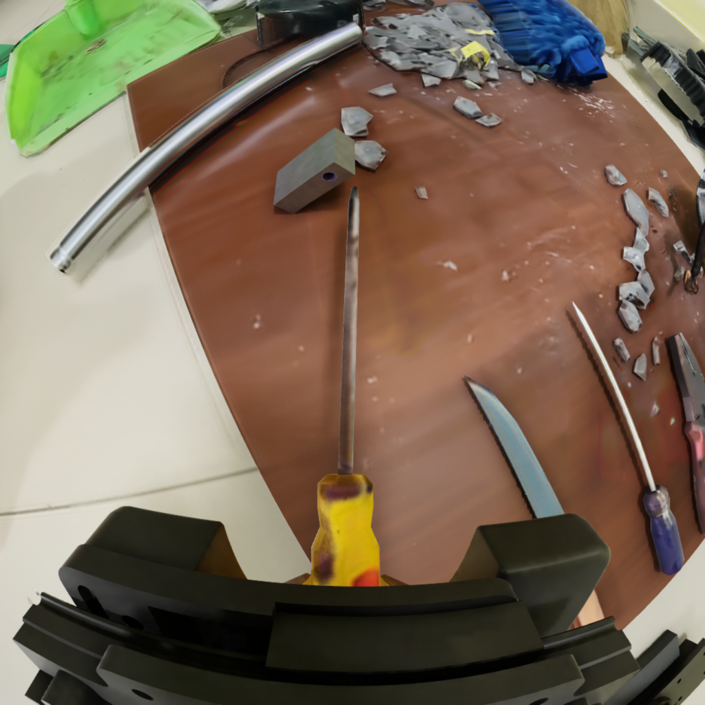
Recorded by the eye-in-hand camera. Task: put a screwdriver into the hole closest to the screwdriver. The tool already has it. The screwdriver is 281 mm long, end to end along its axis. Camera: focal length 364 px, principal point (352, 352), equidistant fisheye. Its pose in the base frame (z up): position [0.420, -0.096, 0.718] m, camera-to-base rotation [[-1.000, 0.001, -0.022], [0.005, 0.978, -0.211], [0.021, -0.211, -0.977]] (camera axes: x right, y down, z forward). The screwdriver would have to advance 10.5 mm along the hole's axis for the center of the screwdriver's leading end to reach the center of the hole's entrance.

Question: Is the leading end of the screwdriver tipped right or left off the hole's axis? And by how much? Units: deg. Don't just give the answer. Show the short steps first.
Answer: Leading end at (354, 187)
50 mm back along its center line: (354, 262)
If it were straight, that would be at (355, 265)
The difference has a component of 1.3 px left
At about 1.99 px/mm, that's 1.3 / 1.99 = 0.7 mm
Its back end leans asin(0.7 / 50) = 1° that way, so its leading end points right
Answer: 1 degree right

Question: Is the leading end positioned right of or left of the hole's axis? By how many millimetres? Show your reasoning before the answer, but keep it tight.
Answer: Leading end at (354, 187), hole at (329, 176)
Gap along the axis ≈ 10.5 mm
Pushed straight in, it lands at (354, 174)
Its miss has a component of 25.1 px right
Scale that way ≈ 1.72 px/mm
Offset = 25.1 / 1.72 = 14.6 mm
Answer: 14.6 mm right

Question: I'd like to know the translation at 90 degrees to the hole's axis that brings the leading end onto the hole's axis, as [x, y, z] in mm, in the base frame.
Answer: [14.6, 0.0, -2.3]

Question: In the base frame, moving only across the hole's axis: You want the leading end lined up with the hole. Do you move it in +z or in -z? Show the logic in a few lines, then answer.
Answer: Move right ≈ -14.6 mm, along [-1.00, 0.00, -0.01]
Move away from the camera ≈ 2.4 mm, along [0.01, 0.00, -1.00]
z: -14.6 × -0.01 + 2.4 × -1.0 = -2.3 mm
Answer: -z

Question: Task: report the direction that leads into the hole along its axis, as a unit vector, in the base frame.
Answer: [0.00, -1.00, 0.00]

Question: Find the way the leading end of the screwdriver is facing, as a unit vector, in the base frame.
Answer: [-0.01, -1.00, -0.08]

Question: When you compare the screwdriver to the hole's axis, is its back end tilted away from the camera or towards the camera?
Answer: towards

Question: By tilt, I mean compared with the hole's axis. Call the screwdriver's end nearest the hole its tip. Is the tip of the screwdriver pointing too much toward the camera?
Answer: No

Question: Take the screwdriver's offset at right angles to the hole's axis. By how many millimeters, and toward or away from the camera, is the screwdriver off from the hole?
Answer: 2.4 mm toward the camera.

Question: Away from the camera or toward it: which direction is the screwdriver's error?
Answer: Toward the camera.

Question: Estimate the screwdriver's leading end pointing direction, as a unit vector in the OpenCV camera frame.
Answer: [0.00, -0.96, 0.28]

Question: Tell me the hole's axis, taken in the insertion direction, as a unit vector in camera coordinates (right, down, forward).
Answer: [-0.01, -0.98, 0.21]
